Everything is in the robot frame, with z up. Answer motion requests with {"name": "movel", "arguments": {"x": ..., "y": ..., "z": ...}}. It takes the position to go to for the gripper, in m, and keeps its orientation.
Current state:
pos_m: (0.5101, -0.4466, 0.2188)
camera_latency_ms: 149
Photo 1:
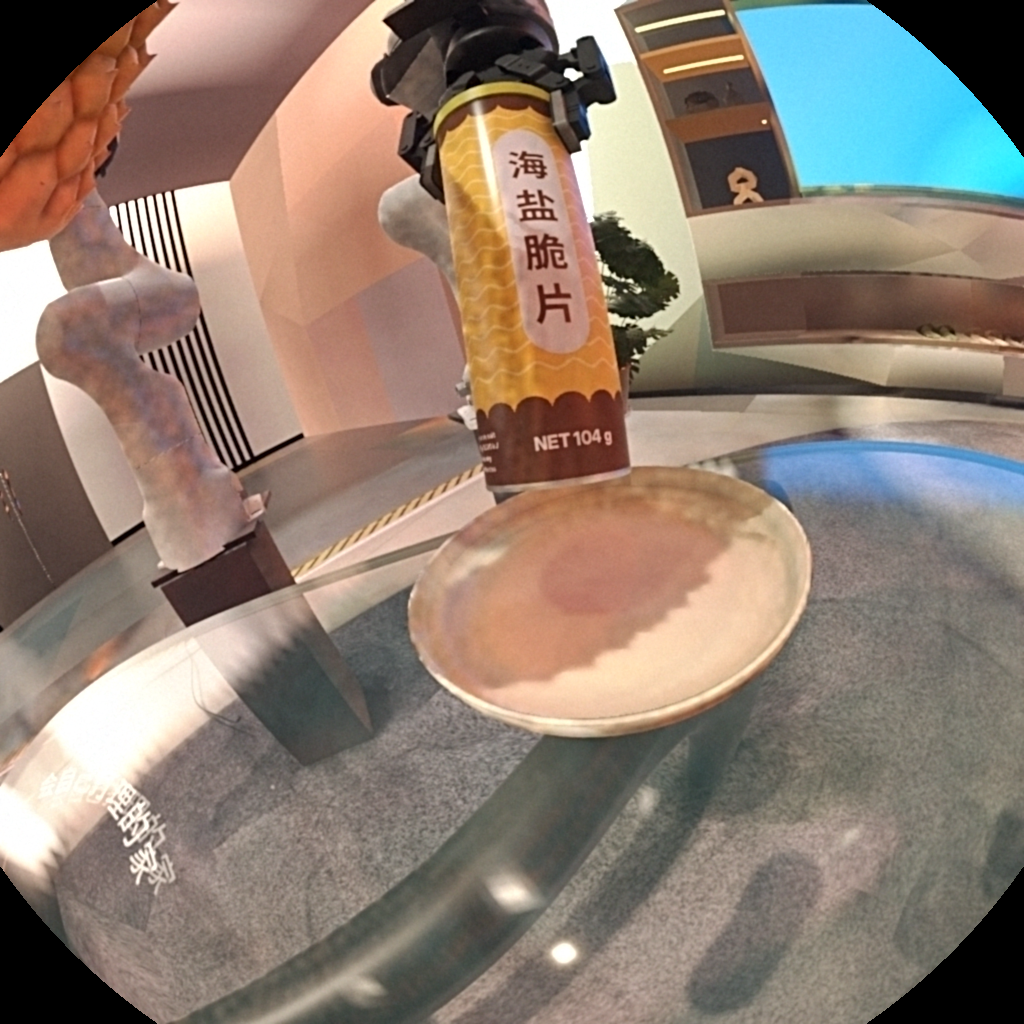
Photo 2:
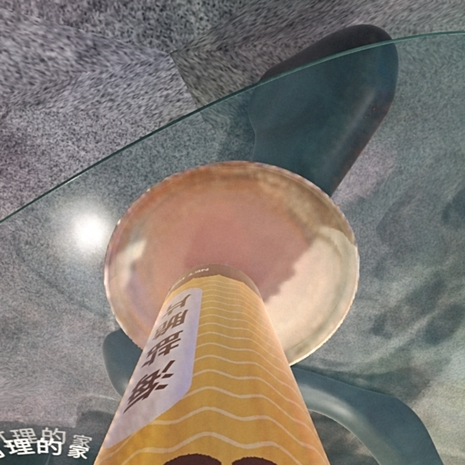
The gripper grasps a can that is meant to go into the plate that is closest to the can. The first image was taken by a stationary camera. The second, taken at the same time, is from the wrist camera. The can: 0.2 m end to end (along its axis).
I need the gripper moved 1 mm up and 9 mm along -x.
{"name": "movel", "arguments": {"x": 0.5011, "y": -0.4466, "z": 0.2198}}
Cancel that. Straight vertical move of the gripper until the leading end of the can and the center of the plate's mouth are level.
{"name": "movel", "arguments": {"x": 0.5101, "y": -0.4466, "z": 0.1820}}
